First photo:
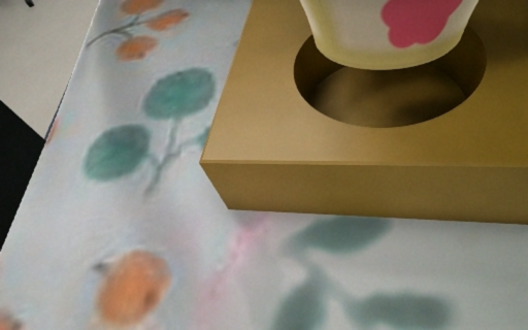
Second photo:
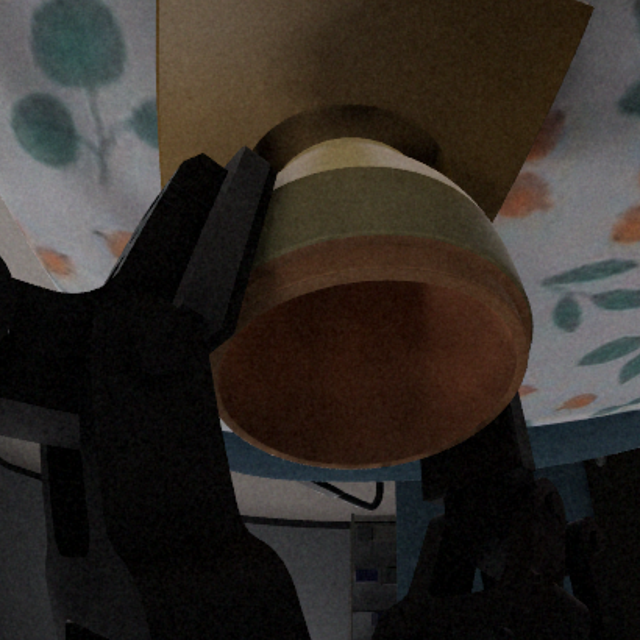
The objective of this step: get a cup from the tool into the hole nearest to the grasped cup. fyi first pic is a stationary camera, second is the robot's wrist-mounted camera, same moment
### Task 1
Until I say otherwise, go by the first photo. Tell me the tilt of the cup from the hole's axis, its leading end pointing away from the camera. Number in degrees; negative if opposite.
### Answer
-12
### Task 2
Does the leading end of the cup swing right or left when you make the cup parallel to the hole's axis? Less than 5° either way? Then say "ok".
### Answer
ok
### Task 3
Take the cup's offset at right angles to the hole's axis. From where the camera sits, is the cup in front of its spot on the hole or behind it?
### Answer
behind
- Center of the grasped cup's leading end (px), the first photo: [384, 36]
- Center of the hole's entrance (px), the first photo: [383, 58]
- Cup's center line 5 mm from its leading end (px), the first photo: [385, 19]
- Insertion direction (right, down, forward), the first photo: [0.23, 0.57, 0.79]
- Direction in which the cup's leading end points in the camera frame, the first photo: [0.16, 0.73, 0.67]
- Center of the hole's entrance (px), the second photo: [347, 197]
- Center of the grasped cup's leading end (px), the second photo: [349, 211]
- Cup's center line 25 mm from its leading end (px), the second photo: [356, 274]
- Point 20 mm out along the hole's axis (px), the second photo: [346, 253]
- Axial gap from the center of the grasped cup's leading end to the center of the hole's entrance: 7 mm
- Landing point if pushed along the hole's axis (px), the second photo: [349, 193]
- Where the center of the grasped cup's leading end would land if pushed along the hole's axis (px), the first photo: [383, 55]
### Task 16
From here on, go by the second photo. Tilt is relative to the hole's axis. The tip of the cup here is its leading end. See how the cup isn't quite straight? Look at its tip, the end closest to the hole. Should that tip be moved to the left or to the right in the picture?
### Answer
Right
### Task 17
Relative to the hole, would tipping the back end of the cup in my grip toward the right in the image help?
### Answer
No
